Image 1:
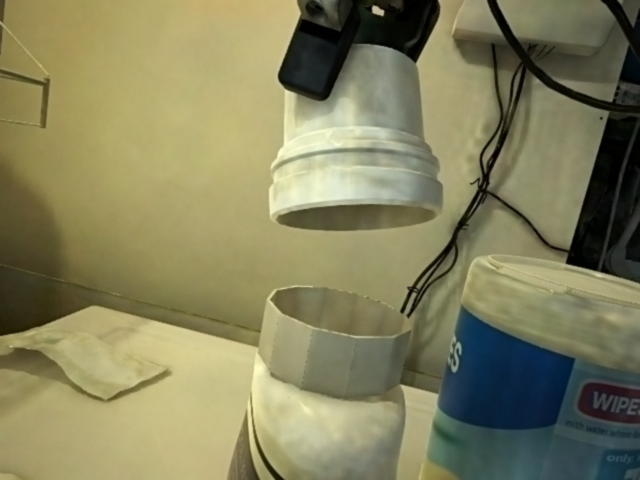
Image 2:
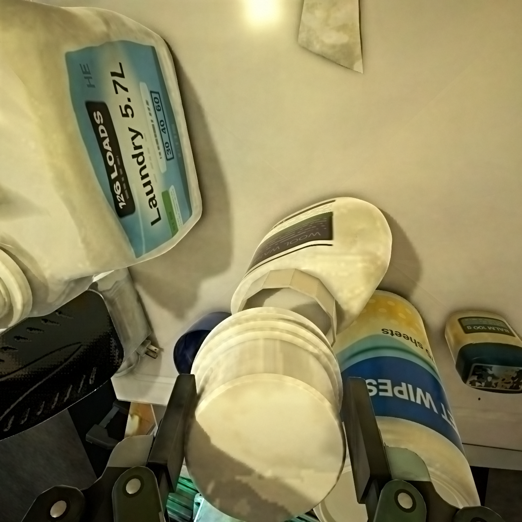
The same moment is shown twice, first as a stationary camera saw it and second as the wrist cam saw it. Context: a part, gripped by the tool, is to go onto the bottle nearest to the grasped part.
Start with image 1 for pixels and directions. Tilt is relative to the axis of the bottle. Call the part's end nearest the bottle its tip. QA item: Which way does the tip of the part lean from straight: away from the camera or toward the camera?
The tip leans 15° toward the camera.
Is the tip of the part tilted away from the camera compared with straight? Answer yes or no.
no
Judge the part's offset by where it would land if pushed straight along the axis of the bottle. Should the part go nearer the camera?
No
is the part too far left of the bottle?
yes
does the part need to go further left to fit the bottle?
no
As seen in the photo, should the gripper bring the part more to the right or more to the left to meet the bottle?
It should bring it more to the right.
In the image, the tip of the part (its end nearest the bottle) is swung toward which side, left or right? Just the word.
right
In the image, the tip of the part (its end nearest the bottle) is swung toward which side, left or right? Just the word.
right
